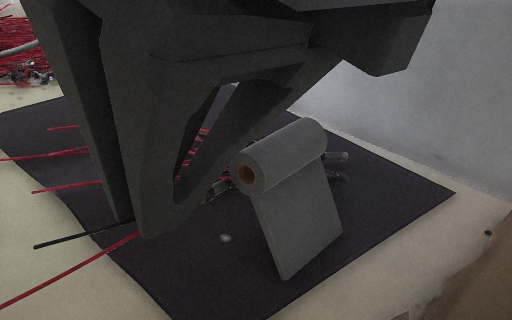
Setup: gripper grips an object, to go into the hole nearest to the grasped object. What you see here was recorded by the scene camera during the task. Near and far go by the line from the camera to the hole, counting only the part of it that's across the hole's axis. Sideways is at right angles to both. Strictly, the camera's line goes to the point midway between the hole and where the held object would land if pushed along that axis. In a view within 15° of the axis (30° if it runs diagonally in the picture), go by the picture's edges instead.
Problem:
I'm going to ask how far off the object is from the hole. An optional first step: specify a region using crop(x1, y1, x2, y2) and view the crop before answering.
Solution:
crop(180, 130, 280, 230)
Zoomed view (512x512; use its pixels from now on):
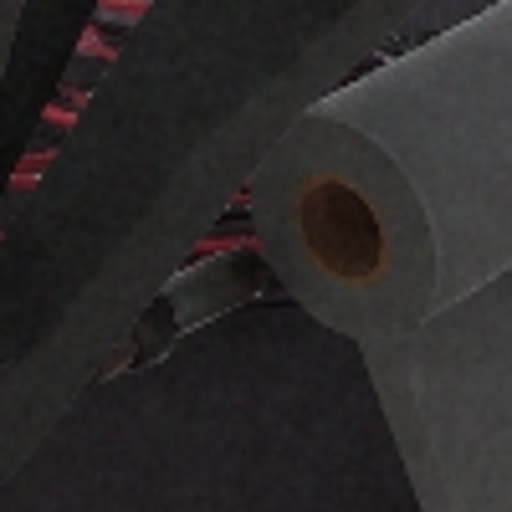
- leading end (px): (254, 266)
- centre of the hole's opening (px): (340, 230)
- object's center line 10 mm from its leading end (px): (161, 312)
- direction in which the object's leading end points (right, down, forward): [0.61, -0.29, 0.74]
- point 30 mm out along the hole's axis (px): (29, 415)

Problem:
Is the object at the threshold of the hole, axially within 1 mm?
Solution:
yes
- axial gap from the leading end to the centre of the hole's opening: 0.4 mm
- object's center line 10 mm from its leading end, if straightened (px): (158, 323)
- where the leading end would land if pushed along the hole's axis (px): (258, 264)

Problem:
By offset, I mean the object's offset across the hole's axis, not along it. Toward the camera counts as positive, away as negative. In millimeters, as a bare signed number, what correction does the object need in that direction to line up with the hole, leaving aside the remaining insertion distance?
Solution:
9.3

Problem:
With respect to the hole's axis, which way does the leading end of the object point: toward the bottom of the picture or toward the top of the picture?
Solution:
down

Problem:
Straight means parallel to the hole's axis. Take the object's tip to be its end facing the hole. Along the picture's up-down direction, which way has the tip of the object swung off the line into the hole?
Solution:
Downward

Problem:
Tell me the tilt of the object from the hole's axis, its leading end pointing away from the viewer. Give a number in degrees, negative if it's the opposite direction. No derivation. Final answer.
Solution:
5

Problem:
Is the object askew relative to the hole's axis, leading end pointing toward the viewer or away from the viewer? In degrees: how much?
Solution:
away, 5 deg
